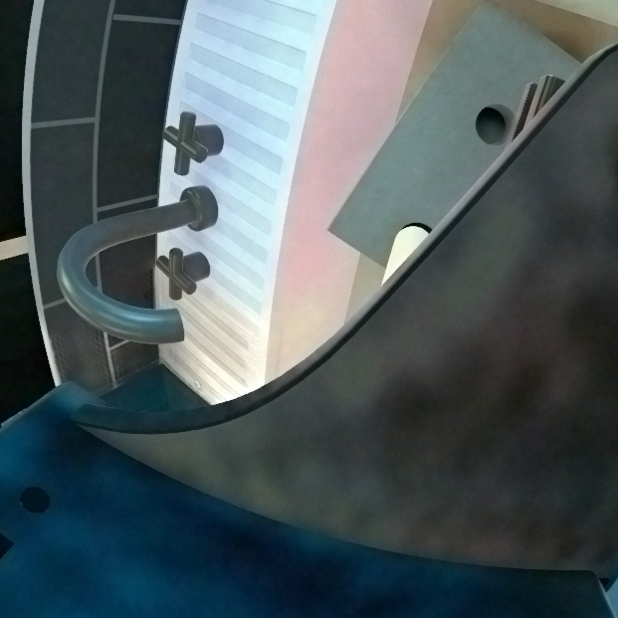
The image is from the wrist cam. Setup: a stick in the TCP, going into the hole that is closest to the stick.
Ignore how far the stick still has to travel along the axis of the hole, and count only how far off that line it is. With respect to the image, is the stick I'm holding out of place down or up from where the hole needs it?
up

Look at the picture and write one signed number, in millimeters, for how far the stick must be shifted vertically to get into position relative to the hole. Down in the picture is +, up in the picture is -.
+5 mm

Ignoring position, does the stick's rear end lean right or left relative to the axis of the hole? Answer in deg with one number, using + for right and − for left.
-0.6

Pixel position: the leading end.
(413, 244)

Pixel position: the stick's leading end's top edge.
(412, 226)

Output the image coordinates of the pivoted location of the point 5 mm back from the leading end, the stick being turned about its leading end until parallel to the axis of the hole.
(413, 247)

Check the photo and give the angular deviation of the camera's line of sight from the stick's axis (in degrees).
12.6°

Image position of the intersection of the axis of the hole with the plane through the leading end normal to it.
(416, 256)

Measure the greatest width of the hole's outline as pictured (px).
41 px

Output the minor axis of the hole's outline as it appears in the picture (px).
40 px

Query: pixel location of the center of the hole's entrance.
(416, 242)

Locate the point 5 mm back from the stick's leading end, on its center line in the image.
(413, 247)

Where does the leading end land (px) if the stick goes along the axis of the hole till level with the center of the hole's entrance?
(413, 232)

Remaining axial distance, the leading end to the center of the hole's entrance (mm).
Can't tell exactly from nearly end-on: about 5 to 27 mm. A look from the side would settle it.
